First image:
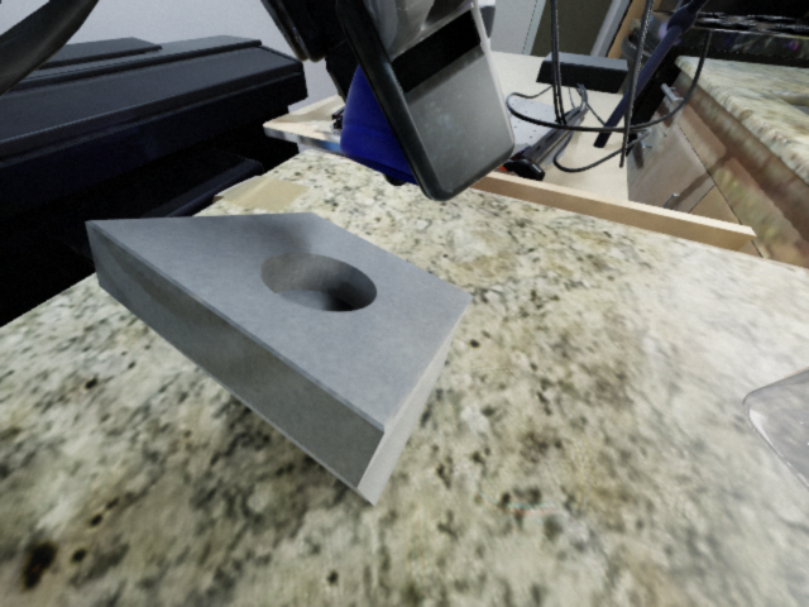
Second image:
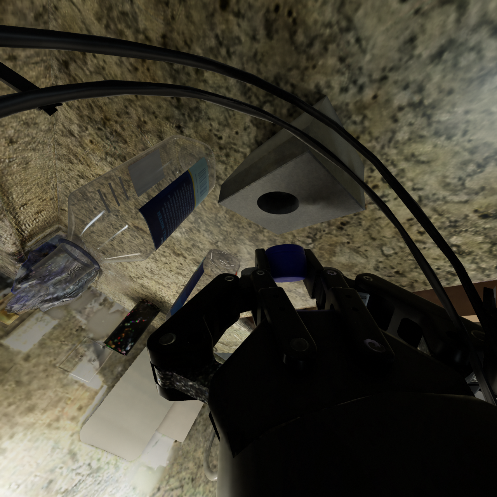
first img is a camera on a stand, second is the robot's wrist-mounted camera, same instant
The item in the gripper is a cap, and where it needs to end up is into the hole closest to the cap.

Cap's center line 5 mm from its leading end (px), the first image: (398, 154)
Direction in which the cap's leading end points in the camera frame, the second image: [-0.04, -0.95, 0.30]
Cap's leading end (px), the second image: (283, 249)
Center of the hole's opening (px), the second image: (277, 204)
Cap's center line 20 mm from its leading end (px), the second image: (286, 275)
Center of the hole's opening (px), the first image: (322, 278)
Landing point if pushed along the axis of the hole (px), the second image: (286, 213)
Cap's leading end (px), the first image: (392, 173)
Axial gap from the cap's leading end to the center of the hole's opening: 31 mm
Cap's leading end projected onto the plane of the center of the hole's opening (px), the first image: (362, 273)
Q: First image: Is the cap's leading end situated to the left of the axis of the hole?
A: No
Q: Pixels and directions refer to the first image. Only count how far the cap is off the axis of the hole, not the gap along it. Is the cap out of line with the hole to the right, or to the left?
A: right
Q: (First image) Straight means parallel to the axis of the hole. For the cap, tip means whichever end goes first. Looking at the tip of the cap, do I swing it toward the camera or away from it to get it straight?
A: Away
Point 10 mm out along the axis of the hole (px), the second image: (277, 215)
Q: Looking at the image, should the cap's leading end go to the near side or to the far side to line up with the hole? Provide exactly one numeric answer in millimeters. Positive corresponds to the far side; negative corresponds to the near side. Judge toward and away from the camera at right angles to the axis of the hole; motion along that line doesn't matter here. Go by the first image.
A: -11
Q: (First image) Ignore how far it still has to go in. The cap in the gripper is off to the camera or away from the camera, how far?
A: Away from the camera, 11 mm.
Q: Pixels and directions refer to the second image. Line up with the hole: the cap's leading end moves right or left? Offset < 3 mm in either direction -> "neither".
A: Left
